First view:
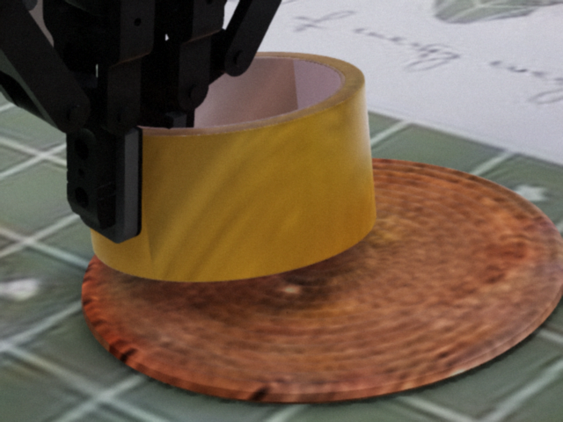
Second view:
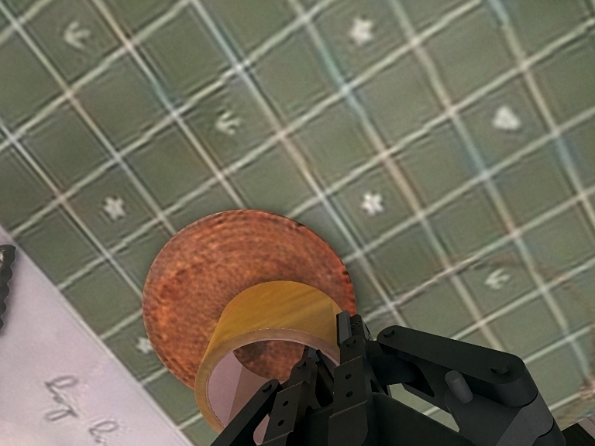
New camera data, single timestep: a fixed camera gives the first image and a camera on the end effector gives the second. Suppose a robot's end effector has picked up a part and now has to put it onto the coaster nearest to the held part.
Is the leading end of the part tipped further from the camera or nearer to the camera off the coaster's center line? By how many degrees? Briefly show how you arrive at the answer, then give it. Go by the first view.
If it were straight, the part would be seen about 63° from end-on
It's seen about 70° from end-on
Its back end leans 70 - 63 = 7° further from the camera, so its leading end points nearer to the camera
Final answer: Nearer, 7°

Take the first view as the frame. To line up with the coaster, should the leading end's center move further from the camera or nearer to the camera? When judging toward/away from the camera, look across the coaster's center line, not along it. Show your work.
The first view: leading end at [234, 227], coaster at [321, 257]
The second view: leading end at [283, 338], coaster at [248, 316]
Let g be the gap along the axis, d the offset away from the first view's camera, and s the offset to the right in the first view
s ≈ -27.0 mm
In the first view it looks 11.9 mm out along the axis: 0.88 g + 0.47 d + 0.01 s = 11.9
In the second view it looks 7.1 mm out along the axis: 0.52 g + 0.85 d + 0.1 s = 7.1
Solving: g = 11.4 mm, d = 4.6 mm
Final answer: Nearer
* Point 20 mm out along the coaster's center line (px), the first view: [317, 202]
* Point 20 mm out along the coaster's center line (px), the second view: [243, 332]
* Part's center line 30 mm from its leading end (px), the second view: [280, 373]
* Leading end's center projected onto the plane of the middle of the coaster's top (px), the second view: [284, 329]
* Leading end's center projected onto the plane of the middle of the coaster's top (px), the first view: [237, 259]
